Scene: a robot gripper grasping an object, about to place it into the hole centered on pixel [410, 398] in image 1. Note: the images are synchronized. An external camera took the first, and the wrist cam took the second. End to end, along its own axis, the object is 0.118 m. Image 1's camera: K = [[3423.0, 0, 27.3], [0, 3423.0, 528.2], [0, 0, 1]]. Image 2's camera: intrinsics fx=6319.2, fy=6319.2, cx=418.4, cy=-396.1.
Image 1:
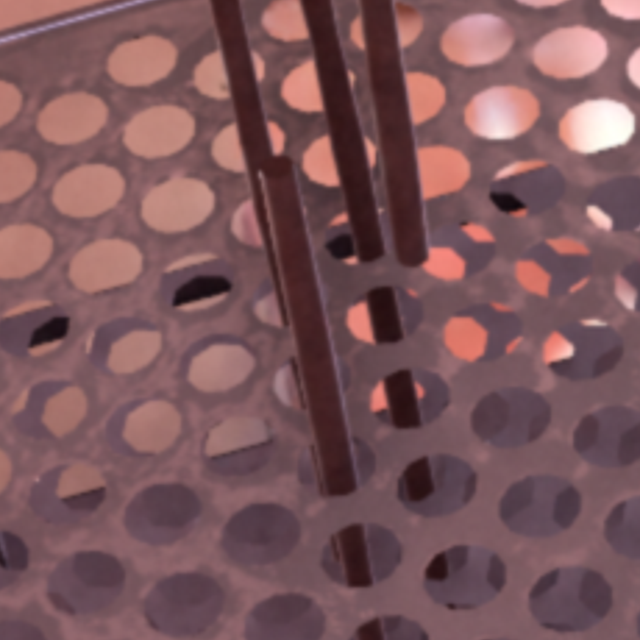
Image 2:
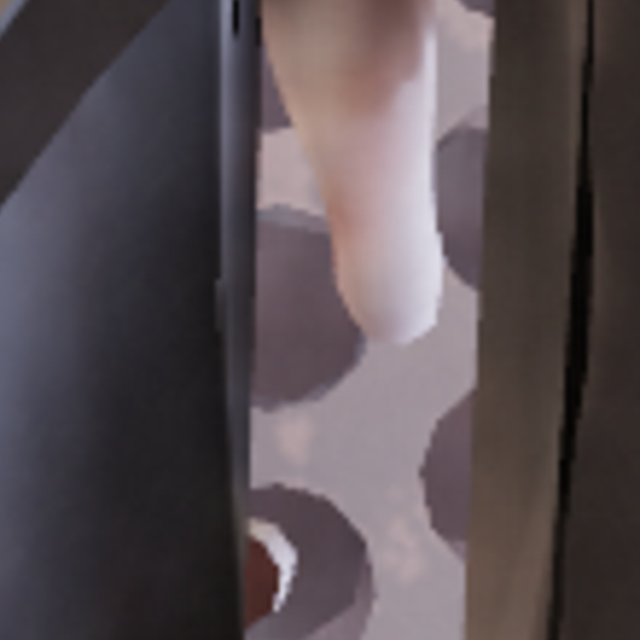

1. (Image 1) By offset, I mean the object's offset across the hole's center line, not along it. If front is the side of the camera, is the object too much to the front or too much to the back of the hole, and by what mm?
Too much to the front, 3.2 mm.

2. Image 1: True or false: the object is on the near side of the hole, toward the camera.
True

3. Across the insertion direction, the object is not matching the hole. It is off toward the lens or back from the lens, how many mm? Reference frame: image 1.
Toward the lens, 3.2 mm.

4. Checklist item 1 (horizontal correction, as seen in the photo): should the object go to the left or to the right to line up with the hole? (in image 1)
Left

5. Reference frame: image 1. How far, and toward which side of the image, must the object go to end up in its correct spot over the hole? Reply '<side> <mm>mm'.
left 2.9mm

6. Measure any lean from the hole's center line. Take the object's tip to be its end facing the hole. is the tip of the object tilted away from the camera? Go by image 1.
no

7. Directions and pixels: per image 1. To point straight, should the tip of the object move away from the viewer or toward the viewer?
away

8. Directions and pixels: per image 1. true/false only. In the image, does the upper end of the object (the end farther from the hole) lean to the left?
false
